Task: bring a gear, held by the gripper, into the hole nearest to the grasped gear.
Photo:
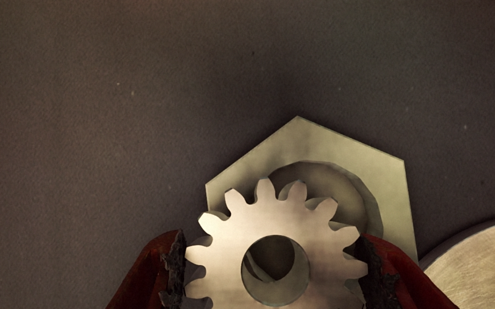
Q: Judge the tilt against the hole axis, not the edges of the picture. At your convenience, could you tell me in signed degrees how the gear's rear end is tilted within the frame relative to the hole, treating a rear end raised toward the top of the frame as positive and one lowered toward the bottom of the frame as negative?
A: +4°

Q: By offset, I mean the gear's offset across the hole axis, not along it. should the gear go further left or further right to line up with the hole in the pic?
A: further right

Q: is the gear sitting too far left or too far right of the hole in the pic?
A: too far left

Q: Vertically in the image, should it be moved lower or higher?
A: Higher

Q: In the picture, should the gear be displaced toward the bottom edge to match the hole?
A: No
